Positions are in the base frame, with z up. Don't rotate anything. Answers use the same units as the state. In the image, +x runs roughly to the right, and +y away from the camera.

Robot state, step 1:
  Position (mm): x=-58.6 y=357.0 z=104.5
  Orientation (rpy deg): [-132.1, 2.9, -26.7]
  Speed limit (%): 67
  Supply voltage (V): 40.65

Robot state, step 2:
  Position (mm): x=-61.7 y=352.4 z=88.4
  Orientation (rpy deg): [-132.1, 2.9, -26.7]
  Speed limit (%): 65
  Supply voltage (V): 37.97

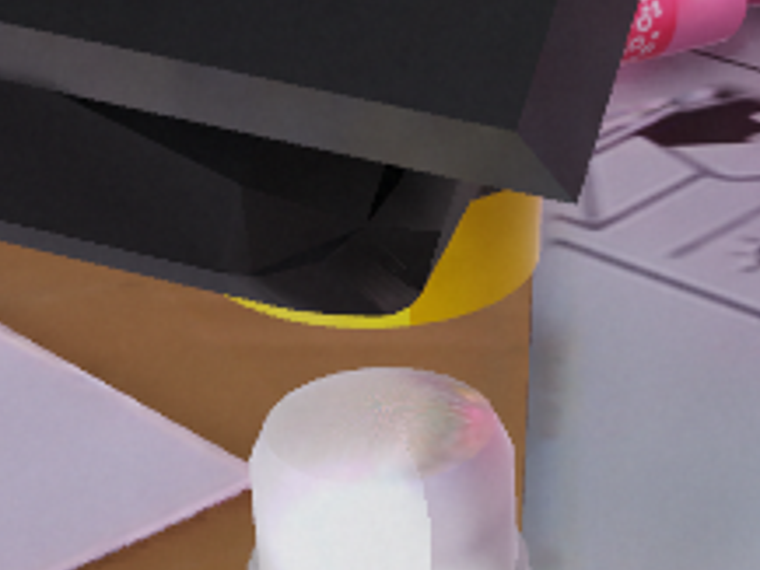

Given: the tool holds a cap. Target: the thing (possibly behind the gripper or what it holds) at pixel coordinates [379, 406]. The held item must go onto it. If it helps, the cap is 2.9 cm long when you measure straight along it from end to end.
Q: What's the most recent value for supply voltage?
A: 37.97 V

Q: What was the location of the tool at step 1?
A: x=-58.6 y=357.0 z=104.5

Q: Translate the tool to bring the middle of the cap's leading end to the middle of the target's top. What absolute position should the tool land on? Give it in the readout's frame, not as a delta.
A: x=-61.5 y=352.5 z=74.4
